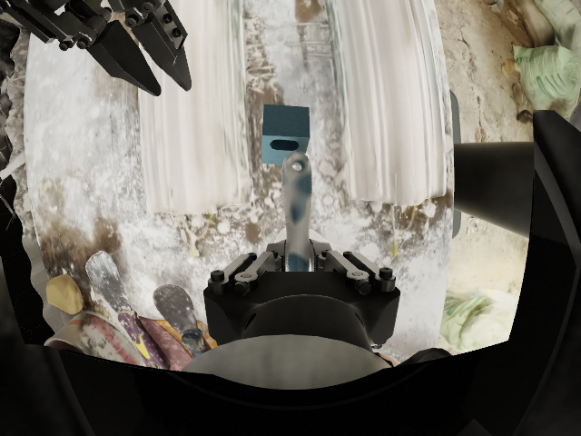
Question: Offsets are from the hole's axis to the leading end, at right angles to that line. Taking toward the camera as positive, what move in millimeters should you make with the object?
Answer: -3.0 mm

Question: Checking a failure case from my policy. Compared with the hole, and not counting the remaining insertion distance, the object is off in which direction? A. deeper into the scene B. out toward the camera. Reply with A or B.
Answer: B

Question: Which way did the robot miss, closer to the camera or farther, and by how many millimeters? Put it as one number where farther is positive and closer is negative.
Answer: -3.0 mm

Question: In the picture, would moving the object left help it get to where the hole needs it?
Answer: Yes

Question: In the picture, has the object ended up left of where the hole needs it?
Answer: No

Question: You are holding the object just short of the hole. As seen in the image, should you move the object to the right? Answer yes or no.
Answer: No

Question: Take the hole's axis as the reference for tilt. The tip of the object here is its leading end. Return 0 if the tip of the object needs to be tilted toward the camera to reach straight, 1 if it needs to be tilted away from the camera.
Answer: 1

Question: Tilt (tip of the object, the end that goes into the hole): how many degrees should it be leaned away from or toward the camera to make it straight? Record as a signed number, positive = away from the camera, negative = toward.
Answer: 8°
